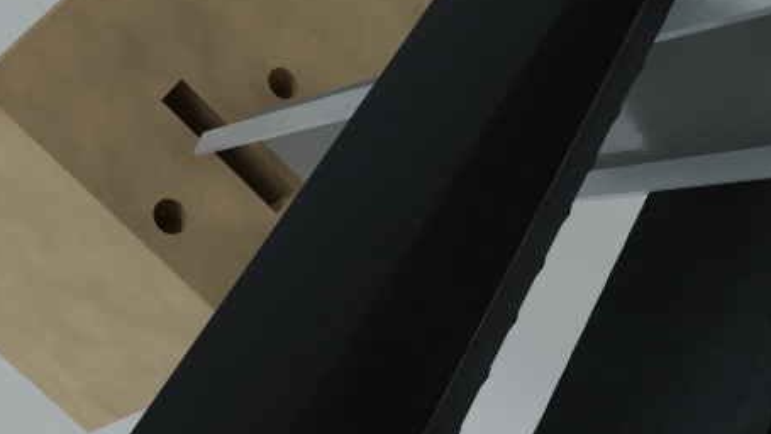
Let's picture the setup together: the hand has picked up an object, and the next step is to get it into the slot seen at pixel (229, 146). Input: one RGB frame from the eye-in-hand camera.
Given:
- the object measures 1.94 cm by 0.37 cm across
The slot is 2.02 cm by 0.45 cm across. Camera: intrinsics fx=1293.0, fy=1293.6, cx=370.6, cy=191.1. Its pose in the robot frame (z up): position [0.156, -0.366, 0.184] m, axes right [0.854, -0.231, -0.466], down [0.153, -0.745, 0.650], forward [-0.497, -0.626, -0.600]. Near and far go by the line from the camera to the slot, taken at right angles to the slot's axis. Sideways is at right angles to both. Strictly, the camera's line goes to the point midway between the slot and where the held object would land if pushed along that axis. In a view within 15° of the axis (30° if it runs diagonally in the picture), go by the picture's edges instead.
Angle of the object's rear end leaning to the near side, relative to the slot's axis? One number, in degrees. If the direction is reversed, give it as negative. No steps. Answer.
9.6

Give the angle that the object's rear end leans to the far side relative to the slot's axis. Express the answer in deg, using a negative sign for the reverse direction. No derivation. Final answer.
-9.6

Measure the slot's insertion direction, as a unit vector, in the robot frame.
[-0.81, -0.59, 0.00]

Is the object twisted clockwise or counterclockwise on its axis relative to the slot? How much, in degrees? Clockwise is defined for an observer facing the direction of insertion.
16.7 deg counterclockwise

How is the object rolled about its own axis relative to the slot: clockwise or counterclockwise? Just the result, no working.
Counterclockwise

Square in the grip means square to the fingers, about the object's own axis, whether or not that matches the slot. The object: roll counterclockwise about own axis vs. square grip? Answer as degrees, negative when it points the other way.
6.1

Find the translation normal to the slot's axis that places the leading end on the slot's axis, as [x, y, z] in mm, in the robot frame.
[-3.0, 4.2, -3.5]

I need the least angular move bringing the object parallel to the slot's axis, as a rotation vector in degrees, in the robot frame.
[-7, 9, 8]
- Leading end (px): [264, 180]
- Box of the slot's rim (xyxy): [161, 78, 294, 213]
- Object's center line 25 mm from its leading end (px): [375, 158]
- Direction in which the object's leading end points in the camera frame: [-0.54, 0.08, 0.84]
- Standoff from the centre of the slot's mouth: 5 mm
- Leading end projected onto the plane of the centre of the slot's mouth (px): [243, 193]
